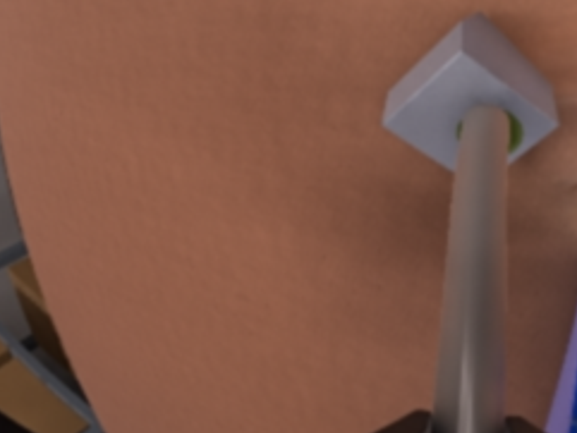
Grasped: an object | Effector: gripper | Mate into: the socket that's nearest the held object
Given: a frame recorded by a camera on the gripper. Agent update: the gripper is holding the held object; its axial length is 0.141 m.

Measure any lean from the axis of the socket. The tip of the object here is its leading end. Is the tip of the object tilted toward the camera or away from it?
toward

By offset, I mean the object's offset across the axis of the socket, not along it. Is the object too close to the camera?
Yes.

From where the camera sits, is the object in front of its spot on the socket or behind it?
in front

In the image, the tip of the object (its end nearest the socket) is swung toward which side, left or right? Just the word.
right

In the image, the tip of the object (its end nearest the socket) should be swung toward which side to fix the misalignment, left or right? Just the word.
left

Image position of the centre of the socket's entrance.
(490, 134)

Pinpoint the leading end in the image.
(486, 119)

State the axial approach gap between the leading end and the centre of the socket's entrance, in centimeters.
0.8 cm

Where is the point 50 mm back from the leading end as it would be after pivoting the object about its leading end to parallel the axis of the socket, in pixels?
(491, 217)

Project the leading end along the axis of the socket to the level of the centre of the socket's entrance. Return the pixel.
(485, 107)

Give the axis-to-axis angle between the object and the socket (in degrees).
7.9°
